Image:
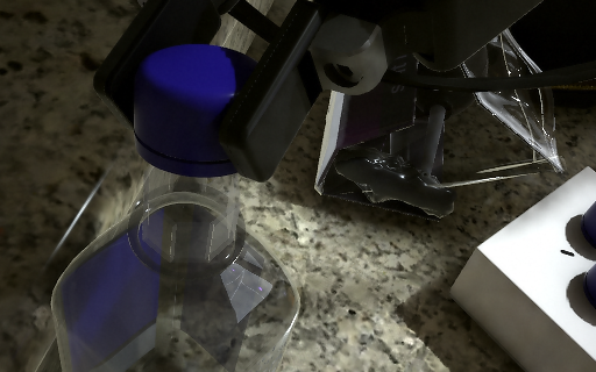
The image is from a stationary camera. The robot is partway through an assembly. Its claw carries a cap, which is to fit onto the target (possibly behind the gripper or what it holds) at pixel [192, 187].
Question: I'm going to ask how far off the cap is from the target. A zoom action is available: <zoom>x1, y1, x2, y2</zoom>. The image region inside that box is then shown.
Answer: <zoom>70, 0, 330, 260</zoom>
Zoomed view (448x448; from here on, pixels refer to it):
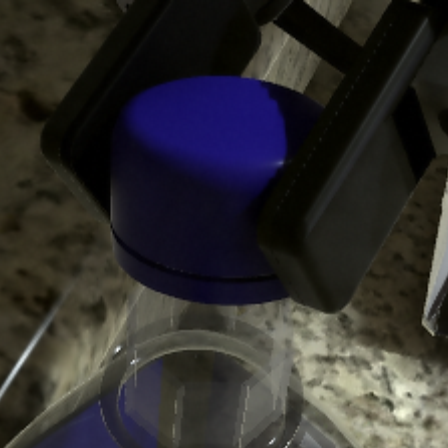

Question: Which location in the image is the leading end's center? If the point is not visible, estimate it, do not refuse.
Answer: (225, 245)

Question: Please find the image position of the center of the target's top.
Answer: (211, 322)

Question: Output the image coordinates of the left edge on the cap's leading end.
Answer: (112, 238)

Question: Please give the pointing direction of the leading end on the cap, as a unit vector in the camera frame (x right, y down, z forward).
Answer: [-0.11, 0.83, 0.54]

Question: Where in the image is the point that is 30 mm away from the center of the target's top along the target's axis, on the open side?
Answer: (227, 177)

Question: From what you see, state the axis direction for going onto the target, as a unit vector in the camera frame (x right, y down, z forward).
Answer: [-0.18, 0.62, 0.77]

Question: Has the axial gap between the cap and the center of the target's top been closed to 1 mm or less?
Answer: no

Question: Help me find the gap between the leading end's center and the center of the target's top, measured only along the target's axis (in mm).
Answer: 14

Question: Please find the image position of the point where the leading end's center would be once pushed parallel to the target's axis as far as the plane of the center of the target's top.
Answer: (218, 308)

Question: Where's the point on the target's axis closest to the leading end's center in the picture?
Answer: (218, 260)

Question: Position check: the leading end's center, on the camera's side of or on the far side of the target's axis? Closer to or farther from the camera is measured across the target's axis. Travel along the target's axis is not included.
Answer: far side

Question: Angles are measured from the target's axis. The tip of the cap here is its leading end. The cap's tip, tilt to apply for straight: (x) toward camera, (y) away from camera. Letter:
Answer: y

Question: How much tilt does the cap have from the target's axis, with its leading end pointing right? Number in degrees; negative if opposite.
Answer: 4

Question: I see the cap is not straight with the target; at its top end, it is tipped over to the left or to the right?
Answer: It is tipped to the left.

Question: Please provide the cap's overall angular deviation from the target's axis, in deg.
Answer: 18
